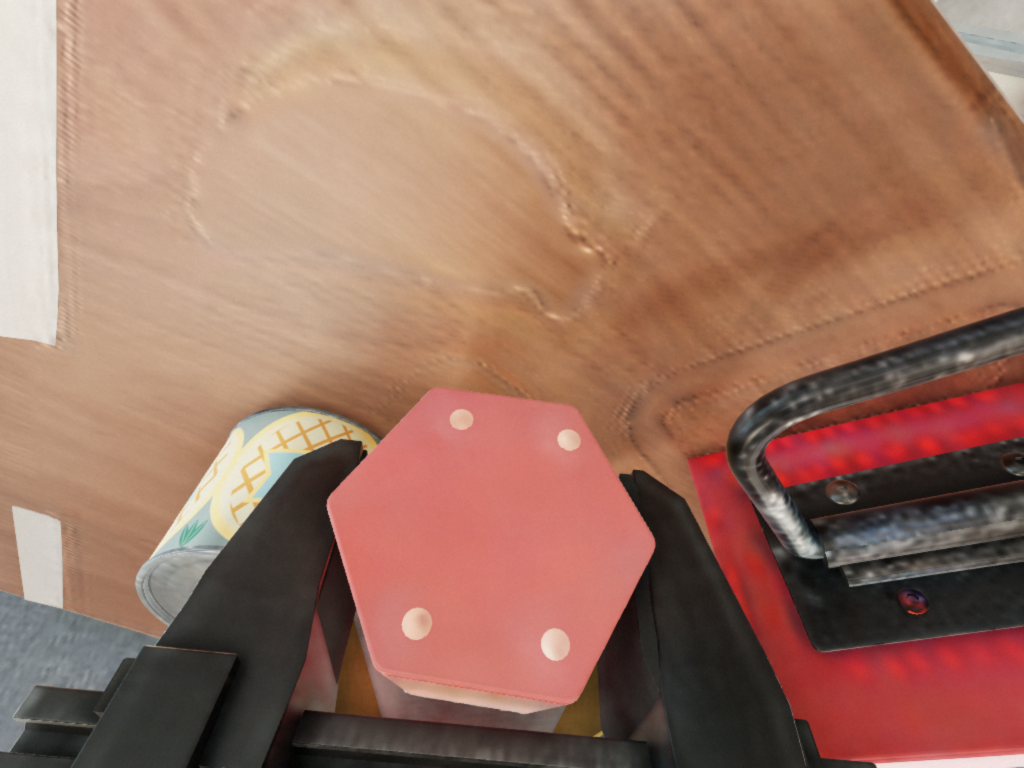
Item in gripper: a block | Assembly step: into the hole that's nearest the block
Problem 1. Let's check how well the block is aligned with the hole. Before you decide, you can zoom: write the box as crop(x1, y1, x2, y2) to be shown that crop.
crop(240, 358, 650, 768)
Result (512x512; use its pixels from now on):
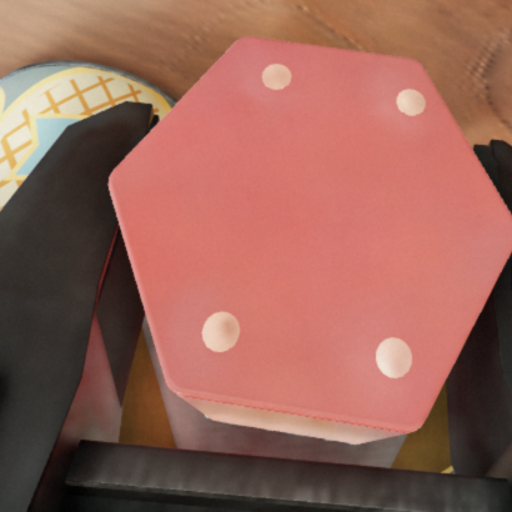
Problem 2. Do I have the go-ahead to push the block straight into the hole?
Not yet. Swing the block's rear end 2.5° toward the top of the picture, pivoting on its leading end. Then push it straight in.
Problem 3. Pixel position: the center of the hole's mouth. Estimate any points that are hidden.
[299, 291]
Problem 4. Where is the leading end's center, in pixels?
[301, 290]
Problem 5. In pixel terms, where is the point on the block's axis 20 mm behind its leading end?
[307, 255]
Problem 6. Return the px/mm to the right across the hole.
6.5
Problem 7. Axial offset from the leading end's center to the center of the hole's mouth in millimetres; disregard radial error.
Unclear when looking along the axis: roughly 0 to 6 mm. A look from the side would help.
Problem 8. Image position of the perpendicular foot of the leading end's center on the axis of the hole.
[300, 287]
